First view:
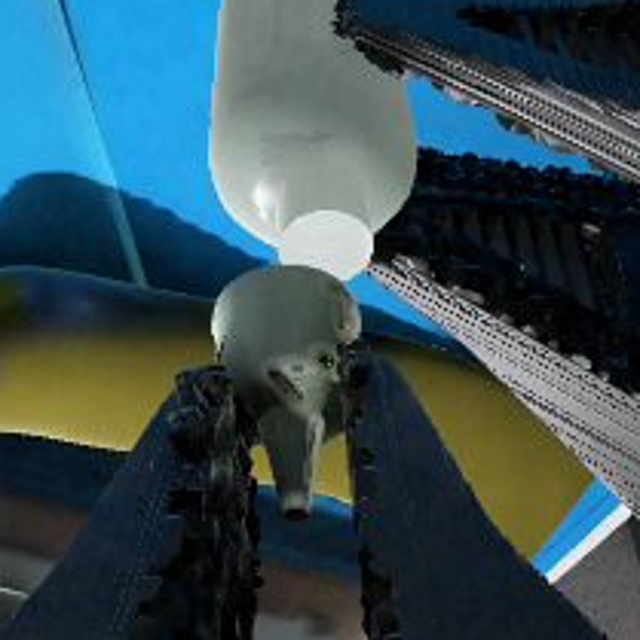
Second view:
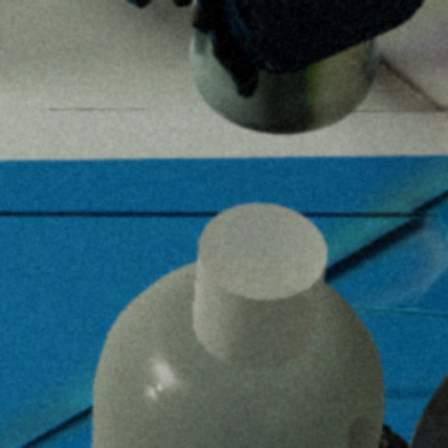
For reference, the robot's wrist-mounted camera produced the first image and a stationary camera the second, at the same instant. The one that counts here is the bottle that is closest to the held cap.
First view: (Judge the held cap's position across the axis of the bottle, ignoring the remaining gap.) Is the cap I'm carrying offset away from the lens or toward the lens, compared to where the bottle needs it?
It's offset toward the lens.
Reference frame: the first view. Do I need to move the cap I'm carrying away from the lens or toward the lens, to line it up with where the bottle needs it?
I need to move it away from the lens.
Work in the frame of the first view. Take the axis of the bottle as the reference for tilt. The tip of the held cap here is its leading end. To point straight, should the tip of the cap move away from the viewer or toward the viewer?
away
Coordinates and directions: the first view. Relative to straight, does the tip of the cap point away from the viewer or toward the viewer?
toward
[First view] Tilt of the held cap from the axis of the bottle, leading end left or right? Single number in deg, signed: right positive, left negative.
0
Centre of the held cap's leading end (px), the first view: (286, 316)
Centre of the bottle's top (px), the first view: (325, 248)
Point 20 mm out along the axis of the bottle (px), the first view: (335, 373)
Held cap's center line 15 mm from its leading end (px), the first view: (291, 434)
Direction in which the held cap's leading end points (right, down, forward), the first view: [-0.06, -0.77, 0.63]
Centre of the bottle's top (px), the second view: (262, 250)
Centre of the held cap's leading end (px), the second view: (283, 65)
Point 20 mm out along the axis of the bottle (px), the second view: (283, 71)
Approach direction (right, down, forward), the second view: [-0.03, 0.57, 0.82]
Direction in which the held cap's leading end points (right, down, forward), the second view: [0.03, 0.54, 0.84]
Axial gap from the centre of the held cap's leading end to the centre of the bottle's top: 15 mm
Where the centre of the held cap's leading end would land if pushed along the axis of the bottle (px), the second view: (268, 199)
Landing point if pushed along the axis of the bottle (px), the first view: (283, 225)
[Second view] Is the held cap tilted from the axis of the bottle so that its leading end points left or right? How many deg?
3 deg right
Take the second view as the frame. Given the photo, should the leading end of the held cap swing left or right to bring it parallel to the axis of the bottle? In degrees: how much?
3 deg left
